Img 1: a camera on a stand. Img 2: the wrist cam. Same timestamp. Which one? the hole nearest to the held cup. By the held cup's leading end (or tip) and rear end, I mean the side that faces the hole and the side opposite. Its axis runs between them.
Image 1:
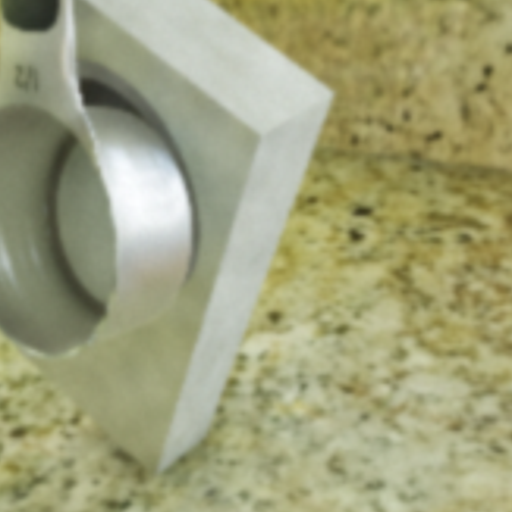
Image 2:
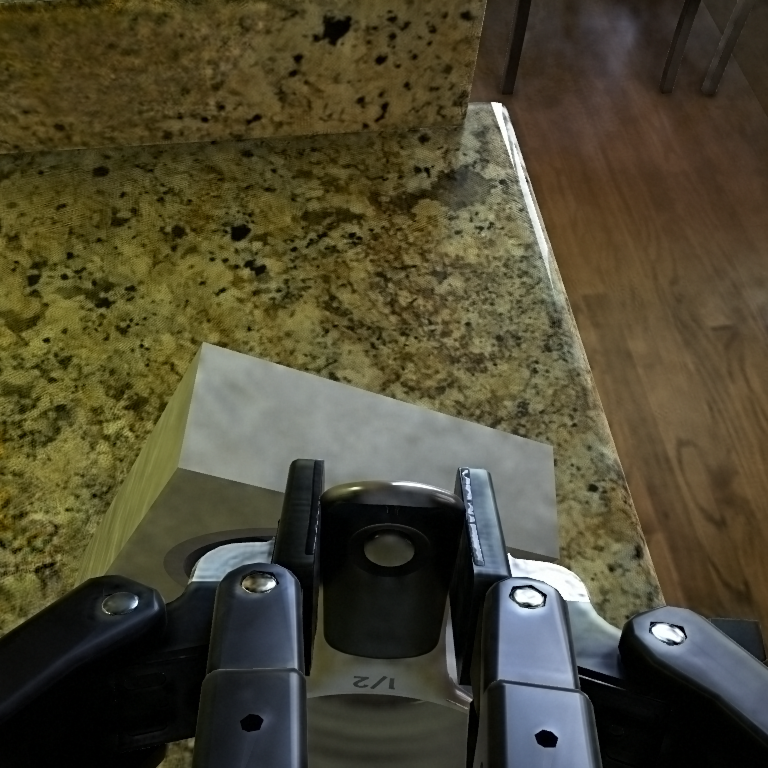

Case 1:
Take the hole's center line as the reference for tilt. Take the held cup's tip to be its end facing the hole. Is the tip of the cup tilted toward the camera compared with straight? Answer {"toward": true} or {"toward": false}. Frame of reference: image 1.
{"toward": false}

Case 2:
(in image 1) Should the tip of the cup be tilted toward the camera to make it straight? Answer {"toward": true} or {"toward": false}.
{"toward": true}

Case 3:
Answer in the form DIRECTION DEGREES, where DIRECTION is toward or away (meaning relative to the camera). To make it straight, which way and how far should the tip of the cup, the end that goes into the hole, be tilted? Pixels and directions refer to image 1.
toward 10

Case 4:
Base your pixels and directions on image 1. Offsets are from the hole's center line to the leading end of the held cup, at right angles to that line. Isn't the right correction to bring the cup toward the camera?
No

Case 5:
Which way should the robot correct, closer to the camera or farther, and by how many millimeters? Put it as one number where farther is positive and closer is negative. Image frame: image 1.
+18.5 mm

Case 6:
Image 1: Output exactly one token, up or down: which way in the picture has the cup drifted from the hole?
down

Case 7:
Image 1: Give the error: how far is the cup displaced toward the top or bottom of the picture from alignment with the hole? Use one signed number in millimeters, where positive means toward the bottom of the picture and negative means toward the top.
+10.4 mm

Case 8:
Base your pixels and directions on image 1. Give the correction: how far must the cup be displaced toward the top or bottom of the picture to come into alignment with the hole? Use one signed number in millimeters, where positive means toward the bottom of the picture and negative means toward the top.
-10.4 mm

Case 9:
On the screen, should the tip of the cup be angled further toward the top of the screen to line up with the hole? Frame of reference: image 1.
Yes

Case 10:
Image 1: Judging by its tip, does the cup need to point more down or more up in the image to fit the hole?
up

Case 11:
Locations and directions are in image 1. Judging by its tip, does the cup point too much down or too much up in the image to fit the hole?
down
